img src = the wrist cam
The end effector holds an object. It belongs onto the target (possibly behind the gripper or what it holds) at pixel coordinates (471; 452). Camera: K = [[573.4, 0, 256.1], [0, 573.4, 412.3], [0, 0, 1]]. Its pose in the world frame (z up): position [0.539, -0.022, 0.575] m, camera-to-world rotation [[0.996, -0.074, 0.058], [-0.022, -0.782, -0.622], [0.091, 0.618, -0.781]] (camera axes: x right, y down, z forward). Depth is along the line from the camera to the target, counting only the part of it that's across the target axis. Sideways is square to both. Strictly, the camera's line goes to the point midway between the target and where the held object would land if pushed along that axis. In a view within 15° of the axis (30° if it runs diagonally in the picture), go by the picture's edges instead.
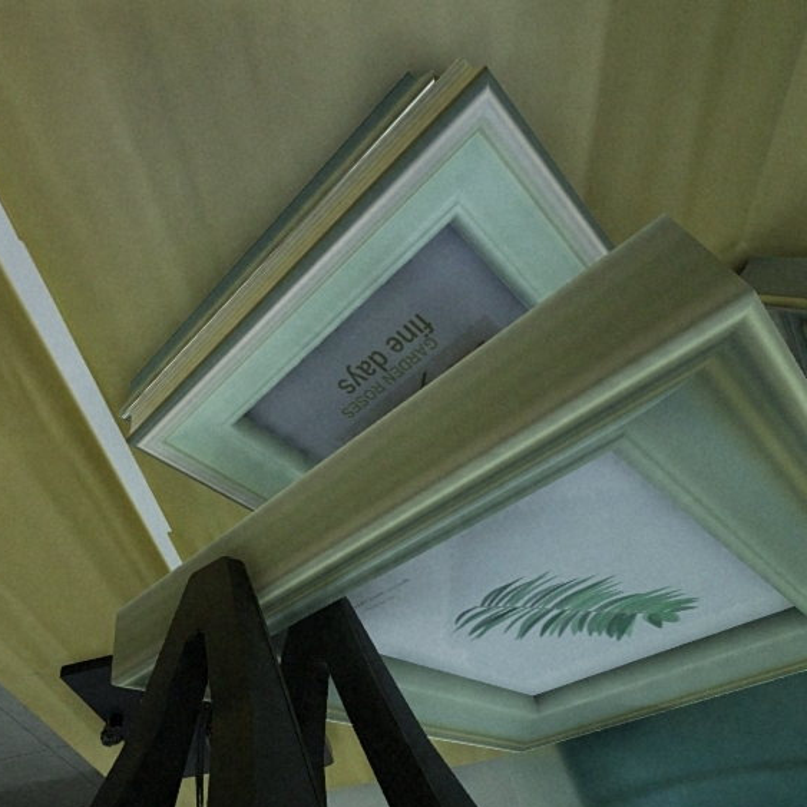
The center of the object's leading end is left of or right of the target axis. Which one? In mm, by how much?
Left, 2 mm

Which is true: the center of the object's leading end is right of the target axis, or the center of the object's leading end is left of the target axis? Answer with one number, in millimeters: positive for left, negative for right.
2

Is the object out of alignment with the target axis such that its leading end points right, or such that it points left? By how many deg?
Right, 4.6°

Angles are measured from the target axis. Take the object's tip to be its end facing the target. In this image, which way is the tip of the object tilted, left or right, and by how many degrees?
Right, 4.6 degrees

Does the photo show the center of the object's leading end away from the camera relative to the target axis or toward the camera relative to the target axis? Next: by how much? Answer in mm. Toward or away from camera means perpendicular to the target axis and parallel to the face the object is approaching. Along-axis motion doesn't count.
Away, 6 mm

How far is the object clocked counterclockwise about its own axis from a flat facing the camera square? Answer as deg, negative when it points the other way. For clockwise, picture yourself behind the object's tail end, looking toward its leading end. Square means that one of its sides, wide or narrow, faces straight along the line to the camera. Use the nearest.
19.5

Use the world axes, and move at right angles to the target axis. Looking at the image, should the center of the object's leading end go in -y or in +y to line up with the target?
+y

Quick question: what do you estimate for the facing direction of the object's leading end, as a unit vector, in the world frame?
[0.00, 0.15, -0.99]

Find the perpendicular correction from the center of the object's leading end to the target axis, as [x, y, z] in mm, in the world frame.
[-1.2, 5.9, 0.0]

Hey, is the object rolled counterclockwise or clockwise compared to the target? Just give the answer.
Counterclockwise

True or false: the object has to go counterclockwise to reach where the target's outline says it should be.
False.

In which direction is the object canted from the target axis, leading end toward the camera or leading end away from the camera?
Toward

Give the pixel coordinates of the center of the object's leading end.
x=539, y=587

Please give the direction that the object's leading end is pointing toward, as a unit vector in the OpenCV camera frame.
[-0.09, -0.73, 0.68]

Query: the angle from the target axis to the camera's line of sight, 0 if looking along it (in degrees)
48.9°

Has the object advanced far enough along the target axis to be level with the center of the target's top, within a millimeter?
No

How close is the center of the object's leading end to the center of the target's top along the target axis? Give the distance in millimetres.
52 mm

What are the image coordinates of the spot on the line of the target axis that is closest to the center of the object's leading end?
x=541, y=575

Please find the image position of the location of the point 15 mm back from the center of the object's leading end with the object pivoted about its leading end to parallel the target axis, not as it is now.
x=566, y=634

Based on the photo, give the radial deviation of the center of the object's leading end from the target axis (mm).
6 mm
